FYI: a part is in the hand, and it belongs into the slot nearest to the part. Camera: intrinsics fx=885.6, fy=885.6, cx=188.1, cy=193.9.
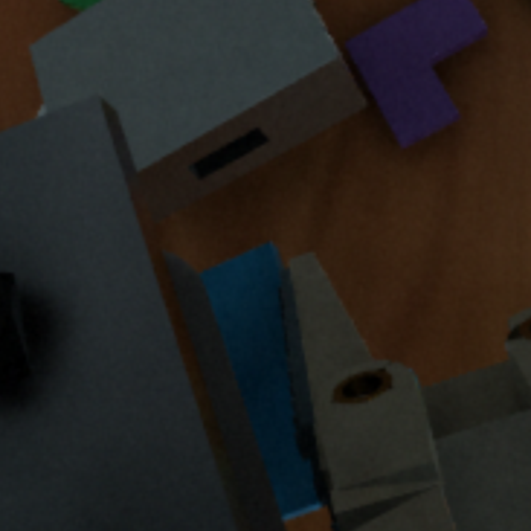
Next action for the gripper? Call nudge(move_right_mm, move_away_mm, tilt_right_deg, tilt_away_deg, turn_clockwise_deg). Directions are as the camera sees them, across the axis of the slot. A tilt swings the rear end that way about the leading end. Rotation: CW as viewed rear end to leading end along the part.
nudge(5.6, 0.1, 4, -3, 0)

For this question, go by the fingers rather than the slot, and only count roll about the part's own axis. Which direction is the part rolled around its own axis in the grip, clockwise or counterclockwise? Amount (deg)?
counterclockwise, 9.9°
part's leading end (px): (237, 261)
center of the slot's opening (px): (228, 154)
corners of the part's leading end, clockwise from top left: (197, 273), (269, 241), (278, 249), (208, 280)
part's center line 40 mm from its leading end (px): (303, 478)
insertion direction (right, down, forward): [-0.28, -0.78, 0.56]
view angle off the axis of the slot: 54.8°
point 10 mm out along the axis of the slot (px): (244, 194)
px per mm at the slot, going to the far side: 2.9
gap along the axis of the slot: 23 mm
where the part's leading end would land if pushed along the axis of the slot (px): (201, 164)
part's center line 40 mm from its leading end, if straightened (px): (316, 470)
